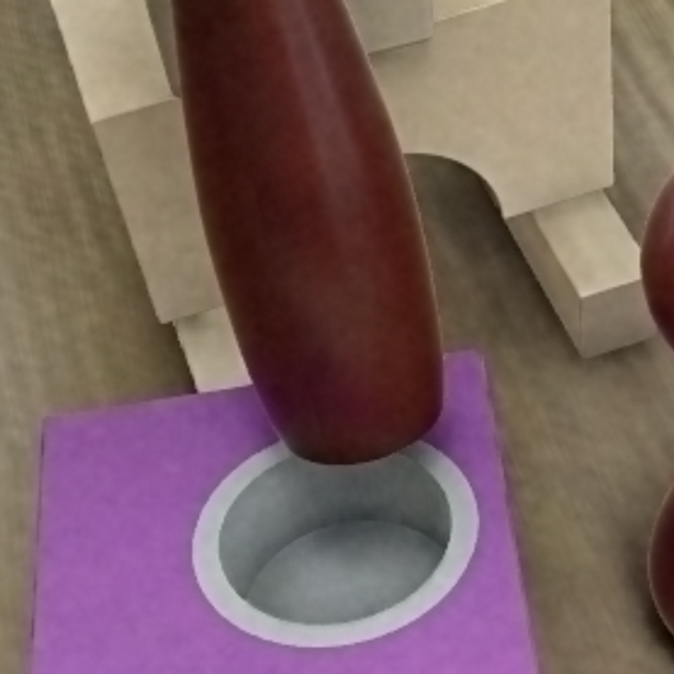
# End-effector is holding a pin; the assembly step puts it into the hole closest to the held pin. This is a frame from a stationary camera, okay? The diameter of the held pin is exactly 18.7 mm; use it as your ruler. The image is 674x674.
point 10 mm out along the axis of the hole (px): [315, 457]

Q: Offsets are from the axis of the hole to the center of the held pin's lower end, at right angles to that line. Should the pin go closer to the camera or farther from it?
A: Closer
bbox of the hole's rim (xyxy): [218, 444, 451, 624]

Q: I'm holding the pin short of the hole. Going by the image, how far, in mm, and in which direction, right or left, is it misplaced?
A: 5.1 mm, right

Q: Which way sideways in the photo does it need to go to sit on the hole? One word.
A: left
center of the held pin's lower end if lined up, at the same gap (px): [326, 500]
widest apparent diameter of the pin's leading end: 173 px
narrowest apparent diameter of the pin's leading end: 94 px
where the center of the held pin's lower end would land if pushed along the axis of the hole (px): [369, 450]
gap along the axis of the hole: 4.4 mm
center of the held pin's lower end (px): [362, 418]
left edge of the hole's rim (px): [219, 557]

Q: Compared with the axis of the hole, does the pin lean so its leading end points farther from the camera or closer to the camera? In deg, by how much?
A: 11.4 deg closer
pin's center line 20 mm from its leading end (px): [312, 225]
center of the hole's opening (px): [334, 531]

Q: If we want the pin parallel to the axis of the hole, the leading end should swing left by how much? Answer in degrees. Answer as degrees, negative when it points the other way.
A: 1.9

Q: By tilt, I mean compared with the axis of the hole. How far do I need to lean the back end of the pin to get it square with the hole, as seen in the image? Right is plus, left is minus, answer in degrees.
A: 1.9°
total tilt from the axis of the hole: 11.5 deg
